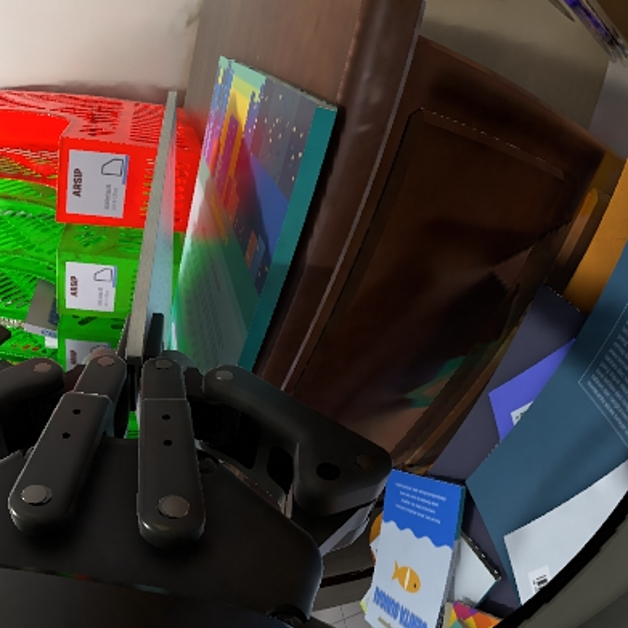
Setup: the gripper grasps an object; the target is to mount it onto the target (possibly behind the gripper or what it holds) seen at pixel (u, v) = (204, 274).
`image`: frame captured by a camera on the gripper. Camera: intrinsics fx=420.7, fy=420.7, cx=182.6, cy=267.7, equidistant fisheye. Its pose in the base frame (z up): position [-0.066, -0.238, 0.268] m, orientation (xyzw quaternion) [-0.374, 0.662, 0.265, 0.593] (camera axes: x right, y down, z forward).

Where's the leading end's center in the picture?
(164, 313)

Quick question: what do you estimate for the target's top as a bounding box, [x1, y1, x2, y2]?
[168, 55, 317, 505]

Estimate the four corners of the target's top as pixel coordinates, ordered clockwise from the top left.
(220, 55), (317, 101), (184, 505), (168, 328)

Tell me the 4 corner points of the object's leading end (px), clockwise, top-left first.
(177, 90), (171, 298), (157, 480), (141, 358)

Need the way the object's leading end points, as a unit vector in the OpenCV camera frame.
[1.00, 0.06, -0.01]

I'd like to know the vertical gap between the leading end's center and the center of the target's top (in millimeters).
26 mm

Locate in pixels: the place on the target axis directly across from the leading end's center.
(166, 270)

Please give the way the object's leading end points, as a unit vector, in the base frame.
[-0.07, -0.15, -0.99]

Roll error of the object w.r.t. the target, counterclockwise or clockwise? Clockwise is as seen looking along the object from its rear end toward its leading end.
clockwise

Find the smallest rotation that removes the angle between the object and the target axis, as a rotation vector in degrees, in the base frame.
[9, -4, 0]

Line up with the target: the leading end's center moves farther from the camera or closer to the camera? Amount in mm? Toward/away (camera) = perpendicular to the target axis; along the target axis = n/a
Can't tell exactly from this view: somewhere between 7 mm farther and 28 mm farther. A closer look or another angle would help.

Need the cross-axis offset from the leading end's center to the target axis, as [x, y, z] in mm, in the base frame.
[28.9, -5.9, 0.0]

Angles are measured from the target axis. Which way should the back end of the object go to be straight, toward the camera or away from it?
Toward the camera, by 10°.

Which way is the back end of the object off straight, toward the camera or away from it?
Away from the camera, by 10°.

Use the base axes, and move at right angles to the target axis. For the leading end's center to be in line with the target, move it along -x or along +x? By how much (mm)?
+x, 29 mm

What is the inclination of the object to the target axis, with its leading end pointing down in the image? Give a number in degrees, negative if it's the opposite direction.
-1

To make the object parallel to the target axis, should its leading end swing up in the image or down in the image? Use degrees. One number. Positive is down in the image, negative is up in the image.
1
